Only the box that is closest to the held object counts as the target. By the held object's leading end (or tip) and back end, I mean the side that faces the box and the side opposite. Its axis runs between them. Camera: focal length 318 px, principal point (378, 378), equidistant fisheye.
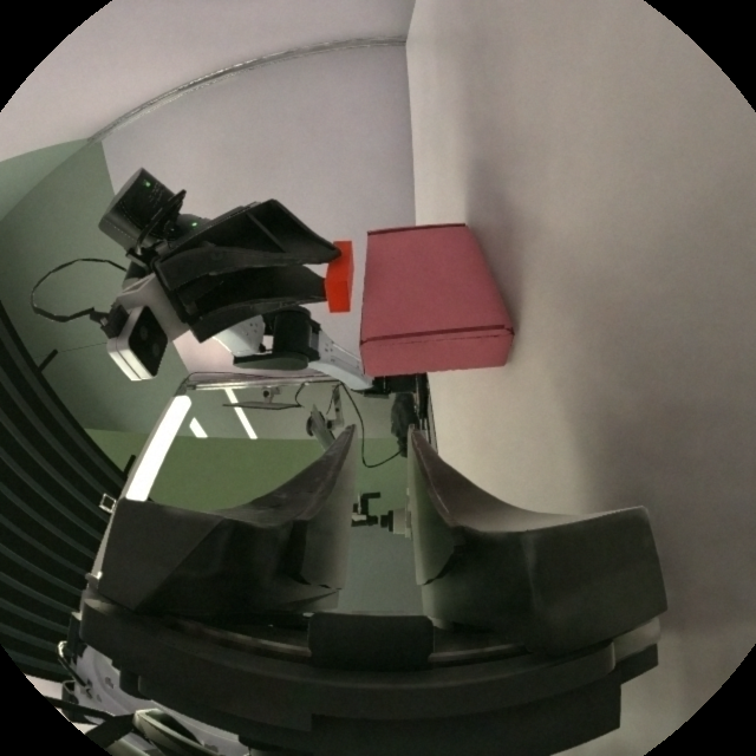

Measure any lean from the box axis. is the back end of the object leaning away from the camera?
no
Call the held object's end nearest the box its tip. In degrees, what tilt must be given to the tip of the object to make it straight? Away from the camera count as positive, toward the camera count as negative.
-2°
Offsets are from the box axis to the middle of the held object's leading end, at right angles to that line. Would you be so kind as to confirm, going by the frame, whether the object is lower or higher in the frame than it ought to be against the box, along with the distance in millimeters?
Higher, 12.5 mm
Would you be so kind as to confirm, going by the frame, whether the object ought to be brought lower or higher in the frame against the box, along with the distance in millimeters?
Lower, 12.5 mm
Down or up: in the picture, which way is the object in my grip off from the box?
up
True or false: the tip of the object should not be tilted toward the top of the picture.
False
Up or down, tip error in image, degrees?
Down 2°
